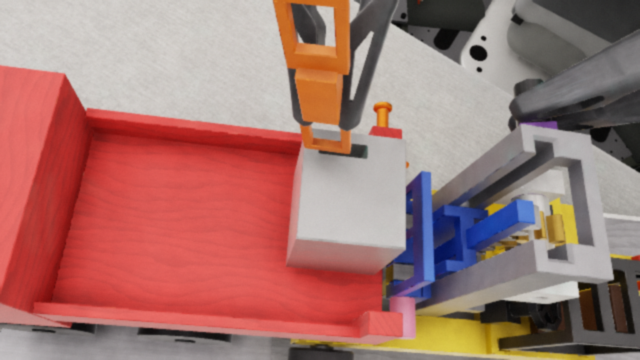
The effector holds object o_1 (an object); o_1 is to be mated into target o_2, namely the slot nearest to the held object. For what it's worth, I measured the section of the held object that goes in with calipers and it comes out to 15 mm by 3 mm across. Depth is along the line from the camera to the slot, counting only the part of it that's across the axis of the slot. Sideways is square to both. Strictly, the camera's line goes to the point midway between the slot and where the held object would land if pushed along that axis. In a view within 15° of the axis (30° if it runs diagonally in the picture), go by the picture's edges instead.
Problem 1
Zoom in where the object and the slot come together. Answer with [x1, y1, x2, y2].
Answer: [240, 30, 420, 210]
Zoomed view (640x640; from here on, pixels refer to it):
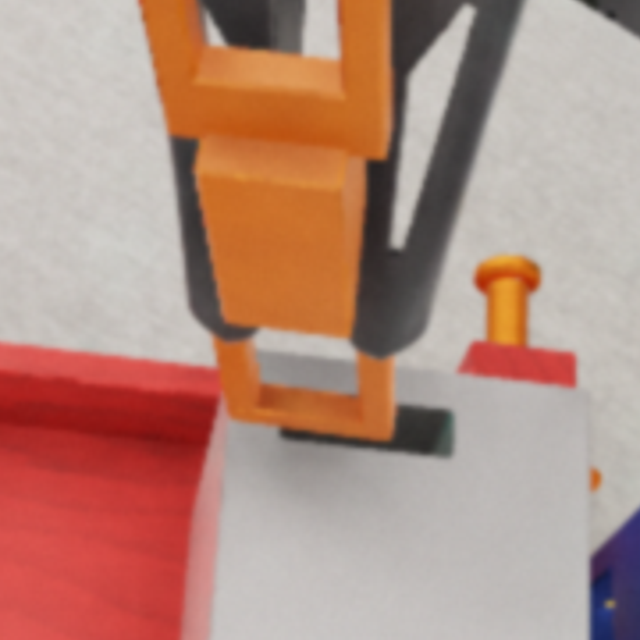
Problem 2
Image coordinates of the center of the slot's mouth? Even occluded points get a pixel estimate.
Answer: (367, 424)
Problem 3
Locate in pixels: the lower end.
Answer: (312, 417)
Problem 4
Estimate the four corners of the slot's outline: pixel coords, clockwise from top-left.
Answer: (282, 390), (454, 410), (453, 458), (278, 438)
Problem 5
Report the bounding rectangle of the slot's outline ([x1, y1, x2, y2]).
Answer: [278, 390, 454, 458]
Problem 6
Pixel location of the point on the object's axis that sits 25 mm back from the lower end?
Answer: (296, 285)
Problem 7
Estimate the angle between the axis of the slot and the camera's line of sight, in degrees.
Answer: 27
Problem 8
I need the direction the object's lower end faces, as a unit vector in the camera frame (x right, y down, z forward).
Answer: [0.06, 0.36, 0.93]
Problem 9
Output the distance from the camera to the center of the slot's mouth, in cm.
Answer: 17.7 cm
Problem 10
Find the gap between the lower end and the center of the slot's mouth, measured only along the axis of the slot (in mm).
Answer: 9.2
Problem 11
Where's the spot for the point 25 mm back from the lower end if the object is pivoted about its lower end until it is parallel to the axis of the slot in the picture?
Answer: (359, 284)
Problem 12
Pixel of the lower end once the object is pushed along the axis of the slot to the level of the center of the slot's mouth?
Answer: (297, 457)
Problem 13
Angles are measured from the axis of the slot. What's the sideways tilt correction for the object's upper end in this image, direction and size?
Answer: Right, 11°
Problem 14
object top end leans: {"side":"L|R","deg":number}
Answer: {"side":"L","deg":11}
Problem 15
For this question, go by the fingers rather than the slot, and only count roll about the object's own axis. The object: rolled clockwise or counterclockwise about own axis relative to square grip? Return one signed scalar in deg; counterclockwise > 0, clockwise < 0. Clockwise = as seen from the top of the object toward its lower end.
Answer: -1
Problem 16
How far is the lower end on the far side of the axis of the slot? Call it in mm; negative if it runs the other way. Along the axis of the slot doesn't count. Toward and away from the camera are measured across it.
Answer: -6.0
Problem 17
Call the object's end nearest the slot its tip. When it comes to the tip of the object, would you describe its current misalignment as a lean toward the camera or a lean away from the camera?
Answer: Away
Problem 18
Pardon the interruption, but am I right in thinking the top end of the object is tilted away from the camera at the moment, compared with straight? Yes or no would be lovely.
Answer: No
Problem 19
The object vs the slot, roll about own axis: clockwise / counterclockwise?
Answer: Clockwise
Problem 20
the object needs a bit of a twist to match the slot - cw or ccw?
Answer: ccw
